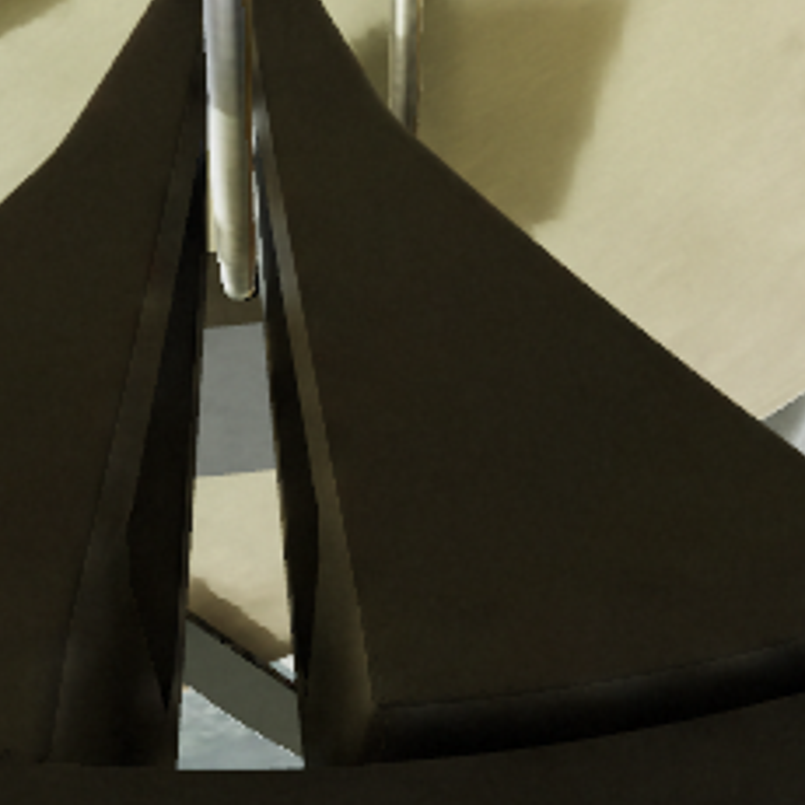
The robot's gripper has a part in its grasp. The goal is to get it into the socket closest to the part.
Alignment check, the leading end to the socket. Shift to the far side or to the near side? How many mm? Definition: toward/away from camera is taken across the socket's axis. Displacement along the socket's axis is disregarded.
10 mm to the far side
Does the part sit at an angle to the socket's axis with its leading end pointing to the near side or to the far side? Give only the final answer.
far side
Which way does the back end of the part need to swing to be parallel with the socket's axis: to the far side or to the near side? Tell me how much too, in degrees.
15° to the far side
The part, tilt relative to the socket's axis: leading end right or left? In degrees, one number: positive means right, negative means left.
0
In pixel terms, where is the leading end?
(239, 287)
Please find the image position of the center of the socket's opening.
(241, 285)
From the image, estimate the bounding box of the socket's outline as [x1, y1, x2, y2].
[219, 270, 262, 300]
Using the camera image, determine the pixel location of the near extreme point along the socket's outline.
(241, 300)
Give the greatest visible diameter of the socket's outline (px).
43
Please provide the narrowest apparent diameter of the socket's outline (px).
30
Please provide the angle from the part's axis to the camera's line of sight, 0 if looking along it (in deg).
26
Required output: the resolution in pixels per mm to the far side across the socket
5.4
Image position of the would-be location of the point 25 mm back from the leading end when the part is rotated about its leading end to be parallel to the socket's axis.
(235, 140)
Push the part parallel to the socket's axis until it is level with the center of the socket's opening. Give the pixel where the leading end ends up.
(240, 339)
